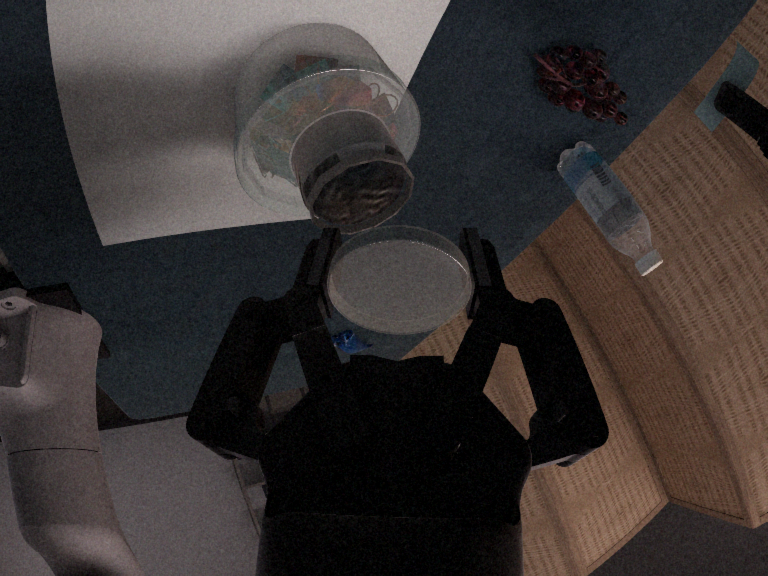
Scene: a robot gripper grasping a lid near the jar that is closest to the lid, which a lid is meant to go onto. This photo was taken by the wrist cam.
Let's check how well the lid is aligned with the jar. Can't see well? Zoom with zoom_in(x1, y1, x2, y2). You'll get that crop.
zoom_in(250, 110, 550, 410)
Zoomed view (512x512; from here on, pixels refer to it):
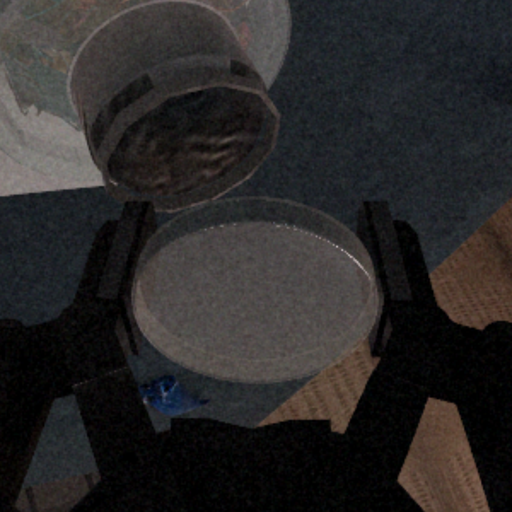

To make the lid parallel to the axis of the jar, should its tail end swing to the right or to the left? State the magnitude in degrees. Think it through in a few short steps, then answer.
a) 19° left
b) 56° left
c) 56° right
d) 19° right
Leading end at (254, 290)
10 mm back along its center line: (254, 322)
If it were straight, that would be at (270, 325)
The difference has a component of 13.7 px to the left
At about 4.25 px/mm, that's 13.7 / 4.25 = 3.2 mm
Its tail end leans asin(3.2 / 10) = 19° that way, so its leading end points to the right
So: d

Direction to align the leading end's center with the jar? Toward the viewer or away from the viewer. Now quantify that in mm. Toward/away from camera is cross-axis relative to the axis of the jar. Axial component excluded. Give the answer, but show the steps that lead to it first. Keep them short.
Leading end at (254, 290), jar at (193, 153)
Gap along the axis ≈ 43.6 mm
Pushed straight on, it lands at (194, 158)
Its miss has a component of 4.7 px away from the viewer
Scale that way ≈ 2.16 px/mm
Offset = 4.7 / 2.16 = 2.2 mm
So: 2.2 mm toward

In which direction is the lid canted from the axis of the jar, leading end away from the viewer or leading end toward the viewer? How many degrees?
22° away

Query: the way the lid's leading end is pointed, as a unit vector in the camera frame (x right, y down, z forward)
[0.05, -0.75, 0.66]

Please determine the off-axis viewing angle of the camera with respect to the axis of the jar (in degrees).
53
